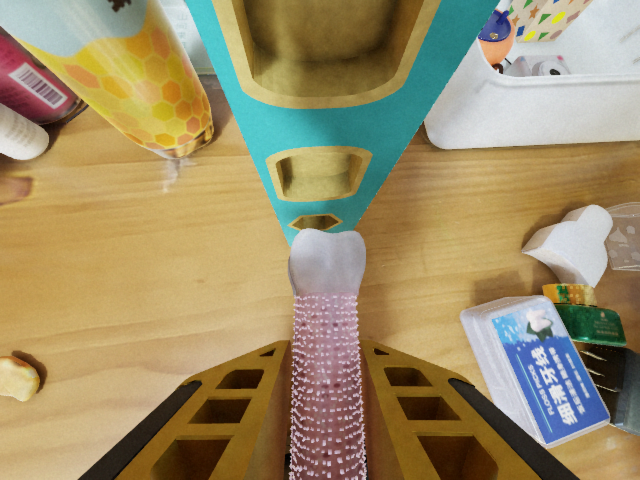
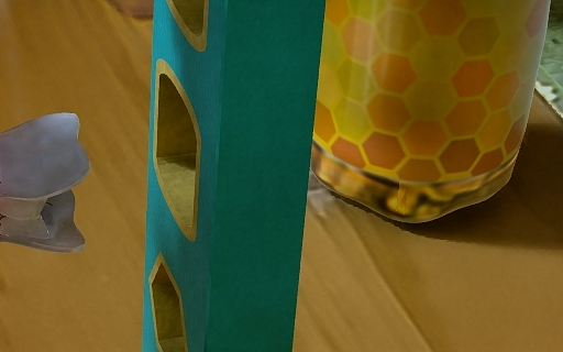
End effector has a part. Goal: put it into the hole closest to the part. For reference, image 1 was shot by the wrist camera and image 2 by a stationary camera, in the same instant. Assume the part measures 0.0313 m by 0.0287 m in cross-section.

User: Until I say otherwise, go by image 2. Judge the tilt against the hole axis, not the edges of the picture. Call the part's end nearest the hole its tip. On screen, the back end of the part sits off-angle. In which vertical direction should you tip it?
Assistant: Down

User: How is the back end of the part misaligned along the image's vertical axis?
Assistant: Tilted up

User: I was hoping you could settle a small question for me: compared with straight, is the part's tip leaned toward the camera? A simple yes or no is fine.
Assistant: Yes

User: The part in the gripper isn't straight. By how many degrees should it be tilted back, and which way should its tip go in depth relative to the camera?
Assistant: 3.4°, tip away from the camera

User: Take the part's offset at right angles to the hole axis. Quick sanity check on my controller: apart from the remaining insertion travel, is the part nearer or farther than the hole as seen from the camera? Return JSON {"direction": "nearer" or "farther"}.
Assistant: {"direction": "farther"}

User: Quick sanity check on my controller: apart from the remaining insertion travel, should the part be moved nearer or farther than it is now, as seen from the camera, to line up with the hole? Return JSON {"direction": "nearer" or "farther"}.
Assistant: {"direction": "nearer"}

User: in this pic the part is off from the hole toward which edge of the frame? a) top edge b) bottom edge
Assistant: b

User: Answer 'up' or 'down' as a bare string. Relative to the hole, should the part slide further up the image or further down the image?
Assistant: up

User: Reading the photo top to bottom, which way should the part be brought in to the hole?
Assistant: Toward the top
